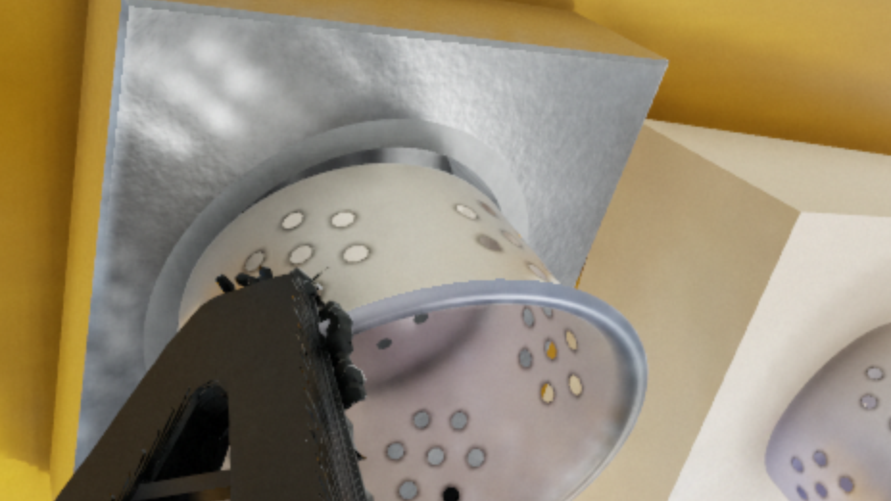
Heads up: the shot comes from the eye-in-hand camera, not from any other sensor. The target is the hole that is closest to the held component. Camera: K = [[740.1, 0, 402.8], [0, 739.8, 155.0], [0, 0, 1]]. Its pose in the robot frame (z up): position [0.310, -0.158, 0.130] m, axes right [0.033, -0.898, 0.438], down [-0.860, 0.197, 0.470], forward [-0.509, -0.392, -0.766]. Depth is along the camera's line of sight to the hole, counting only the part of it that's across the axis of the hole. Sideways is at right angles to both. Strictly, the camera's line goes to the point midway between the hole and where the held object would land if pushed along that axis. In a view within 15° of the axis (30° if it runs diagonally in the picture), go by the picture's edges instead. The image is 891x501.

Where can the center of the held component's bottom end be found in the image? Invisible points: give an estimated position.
(352, 291)

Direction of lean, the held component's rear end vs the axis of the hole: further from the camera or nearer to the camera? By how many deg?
Further, 2°

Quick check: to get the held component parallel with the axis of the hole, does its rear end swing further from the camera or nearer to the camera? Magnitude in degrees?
Nearer, 2°

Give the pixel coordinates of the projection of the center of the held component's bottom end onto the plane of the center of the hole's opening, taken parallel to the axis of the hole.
(341, 274)

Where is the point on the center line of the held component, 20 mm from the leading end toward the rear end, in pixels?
(383, 383)

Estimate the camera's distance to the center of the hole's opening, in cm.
14.5 cm

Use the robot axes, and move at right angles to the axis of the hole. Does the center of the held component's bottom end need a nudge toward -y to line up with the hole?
Yes

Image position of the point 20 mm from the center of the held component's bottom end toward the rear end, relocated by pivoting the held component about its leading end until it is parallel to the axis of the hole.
(401, 369)

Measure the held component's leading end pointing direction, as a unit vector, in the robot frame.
[0.11, -0.15, -0.98]

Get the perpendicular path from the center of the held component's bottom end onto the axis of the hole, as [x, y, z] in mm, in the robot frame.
[-8.1, -3.1, 0.0]

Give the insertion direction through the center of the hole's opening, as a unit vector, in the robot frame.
[0.00, 0.00, -1.00]

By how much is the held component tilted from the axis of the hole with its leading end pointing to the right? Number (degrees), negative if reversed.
10

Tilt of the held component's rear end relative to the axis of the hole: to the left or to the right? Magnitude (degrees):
Left, 10°

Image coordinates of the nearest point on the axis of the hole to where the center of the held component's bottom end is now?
(368, 320)

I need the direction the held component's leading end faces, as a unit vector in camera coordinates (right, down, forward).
[-0.30, -0.58, 0.76]

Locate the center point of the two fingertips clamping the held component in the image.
(396, 398)

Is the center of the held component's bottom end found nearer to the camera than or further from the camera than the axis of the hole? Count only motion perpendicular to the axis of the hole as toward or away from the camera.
Nearer
